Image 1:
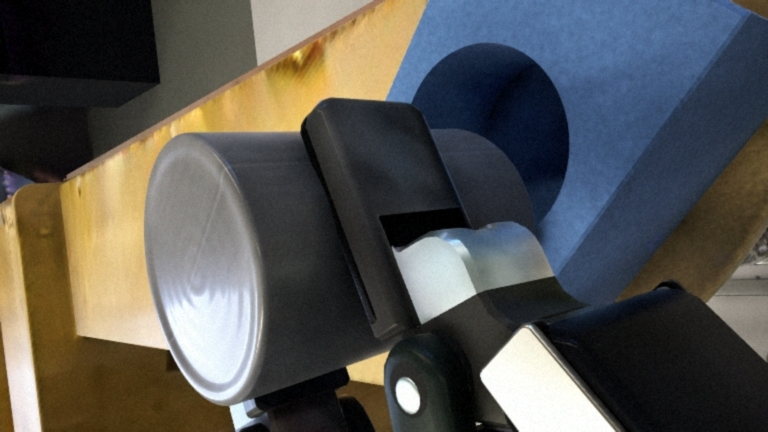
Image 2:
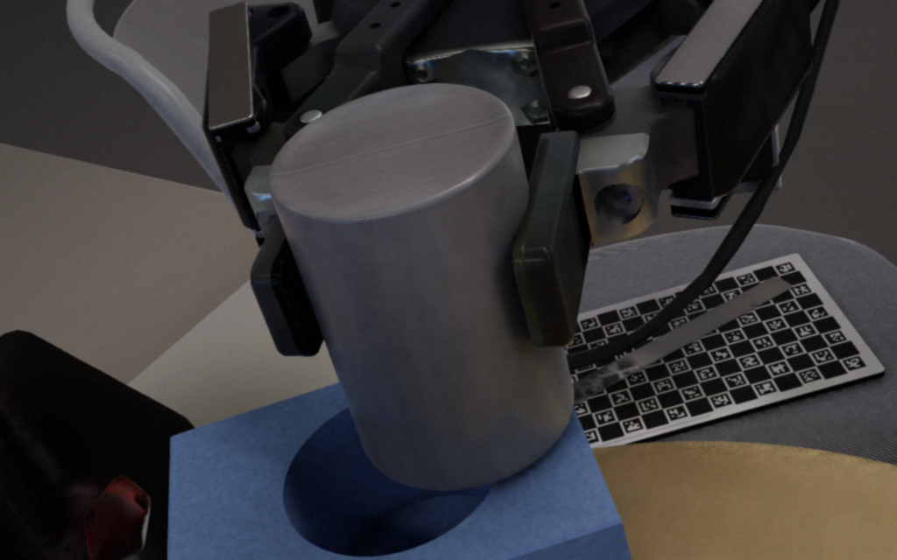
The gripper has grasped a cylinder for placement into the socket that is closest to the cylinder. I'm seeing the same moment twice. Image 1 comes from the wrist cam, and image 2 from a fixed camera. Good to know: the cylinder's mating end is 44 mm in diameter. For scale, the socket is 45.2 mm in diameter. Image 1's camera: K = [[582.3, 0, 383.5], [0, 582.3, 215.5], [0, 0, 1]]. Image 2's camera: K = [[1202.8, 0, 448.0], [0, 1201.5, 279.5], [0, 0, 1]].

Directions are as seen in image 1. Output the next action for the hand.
Move the cylinder 17.0 mm toward the top of the picture and 6.5 mm to the near side. Then slide it straight in.

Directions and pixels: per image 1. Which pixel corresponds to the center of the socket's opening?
[476, 146]

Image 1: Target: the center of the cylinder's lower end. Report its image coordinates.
[454, 224]

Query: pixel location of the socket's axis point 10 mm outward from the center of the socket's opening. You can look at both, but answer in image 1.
[446, 147]

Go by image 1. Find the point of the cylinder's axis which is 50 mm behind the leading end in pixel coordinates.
[262, 258]

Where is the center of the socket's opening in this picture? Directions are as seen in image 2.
[392, 466]

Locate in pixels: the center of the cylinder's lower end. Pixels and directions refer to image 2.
[466, 411]

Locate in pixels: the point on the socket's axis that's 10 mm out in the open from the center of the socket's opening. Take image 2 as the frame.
[377, 429]

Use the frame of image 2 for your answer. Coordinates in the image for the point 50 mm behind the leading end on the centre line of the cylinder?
[404, 203]

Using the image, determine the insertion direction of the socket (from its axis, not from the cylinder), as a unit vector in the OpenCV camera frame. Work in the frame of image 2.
[0.25, 0.79, 0.56]

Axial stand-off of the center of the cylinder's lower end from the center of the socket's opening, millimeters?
2.0 mm

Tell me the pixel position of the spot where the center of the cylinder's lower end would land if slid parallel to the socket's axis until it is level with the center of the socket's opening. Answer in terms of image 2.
[469, 418]

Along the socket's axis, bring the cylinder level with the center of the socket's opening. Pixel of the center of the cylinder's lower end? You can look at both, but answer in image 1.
[460, 223]

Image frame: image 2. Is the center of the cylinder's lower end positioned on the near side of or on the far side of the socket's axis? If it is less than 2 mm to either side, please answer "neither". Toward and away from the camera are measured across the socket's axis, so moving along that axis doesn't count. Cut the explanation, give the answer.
far side

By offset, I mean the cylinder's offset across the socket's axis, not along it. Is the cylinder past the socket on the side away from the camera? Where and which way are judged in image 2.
Yes
